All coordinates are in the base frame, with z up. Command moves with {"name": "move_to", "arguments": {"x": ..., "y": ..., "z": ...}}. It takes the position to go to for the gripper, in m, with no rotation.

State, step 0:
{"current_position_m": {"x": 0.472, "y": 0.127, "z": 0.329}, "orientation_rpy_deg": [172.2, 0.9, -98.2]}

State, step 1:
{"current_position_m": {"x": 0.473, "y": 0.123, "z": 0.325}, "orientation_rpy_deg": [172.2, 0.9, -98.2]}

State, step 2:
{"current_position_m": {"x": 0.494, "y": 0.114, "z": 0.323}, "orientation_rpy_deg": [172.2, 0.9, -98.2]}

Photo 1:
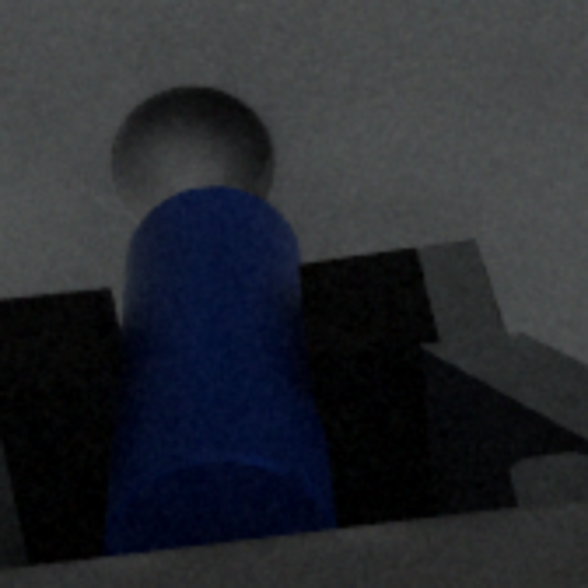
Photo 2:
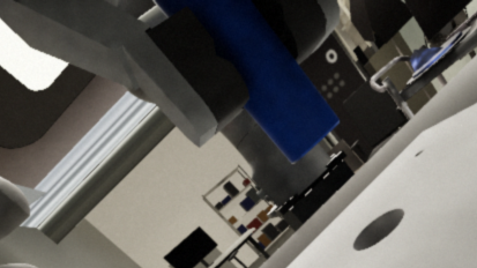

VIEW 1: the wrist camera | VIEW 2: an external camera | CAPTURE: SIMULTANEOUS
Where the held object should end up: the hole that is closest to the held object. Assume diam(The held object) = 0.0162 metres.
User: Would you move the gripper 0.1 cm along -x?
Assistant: {"name": "move_to", "arguments": {"x": 0.493, "y": 0.114, "z": 0.323}}

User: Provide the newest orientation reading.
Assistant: [172.2, 0.9, -98.2]
